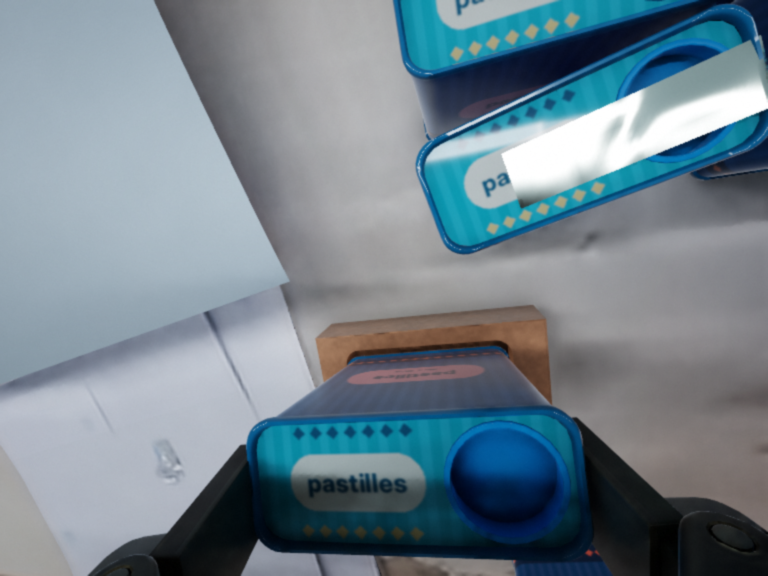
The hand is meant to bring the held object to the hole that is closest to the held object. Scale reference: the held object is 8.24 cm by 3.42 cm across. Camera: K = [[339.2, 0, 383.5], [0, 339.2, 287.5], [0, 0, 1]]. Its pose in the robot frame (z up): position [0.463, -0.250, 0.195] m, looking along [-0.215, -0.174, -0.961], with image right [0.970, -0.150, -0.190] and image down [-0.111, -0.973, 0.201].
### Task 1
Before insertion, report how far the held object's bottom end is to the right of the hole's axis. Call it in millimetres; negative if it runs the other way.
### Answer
0

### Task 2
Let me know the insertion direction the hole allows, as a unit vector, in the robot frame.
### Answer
[0.00, 0.00, -1.00]

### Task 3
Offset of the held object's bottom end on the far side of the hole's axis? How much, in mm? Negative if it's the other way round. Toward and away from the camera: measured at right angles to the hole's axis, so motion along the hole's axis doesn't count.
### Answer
-1

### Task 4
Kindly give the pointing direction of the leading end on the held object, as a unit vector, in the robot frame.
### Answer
[-0.03, -0.21, -0.98]

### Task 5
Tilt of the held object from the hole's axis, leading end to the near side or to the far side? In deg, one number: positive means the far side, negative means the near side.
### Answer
+12.4

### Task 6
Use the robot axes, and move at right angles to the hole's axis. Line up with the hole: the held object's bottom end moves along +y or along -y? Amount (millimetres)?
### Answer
-y, 1 mm

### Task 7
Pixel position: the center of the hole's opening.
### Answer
(428, 380)

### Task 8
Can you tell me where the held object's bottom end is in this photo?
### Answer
(427, 384)

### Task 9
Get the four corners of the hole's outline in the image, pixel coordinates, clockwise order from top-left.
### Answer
(344, 351), (511, 339), (517, 410), (355, 415)

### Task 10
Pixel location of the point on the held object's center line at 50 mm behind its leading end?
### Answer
(418, 420)

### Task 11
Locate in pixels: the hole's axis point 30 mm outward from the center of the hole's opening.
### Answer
(423, 411)

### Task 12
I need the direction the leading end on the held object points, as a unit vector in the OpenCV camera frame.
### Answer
[0.19, 0.02, 0.98]

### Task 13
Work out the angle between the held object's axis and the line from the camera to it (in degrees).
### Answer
15.3°

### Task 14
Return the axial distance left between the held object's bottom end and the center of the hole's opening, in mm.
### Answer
6 mm

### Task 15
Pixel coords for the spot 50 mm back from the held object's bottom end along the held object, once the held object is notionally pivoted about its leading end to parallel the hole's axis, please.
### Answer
(417, 448)

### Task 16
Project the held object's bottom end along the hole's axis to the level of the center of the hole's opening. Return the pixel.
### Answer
(427, 378)

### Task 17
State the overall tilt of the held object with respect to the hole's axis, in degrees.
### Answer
12.5°
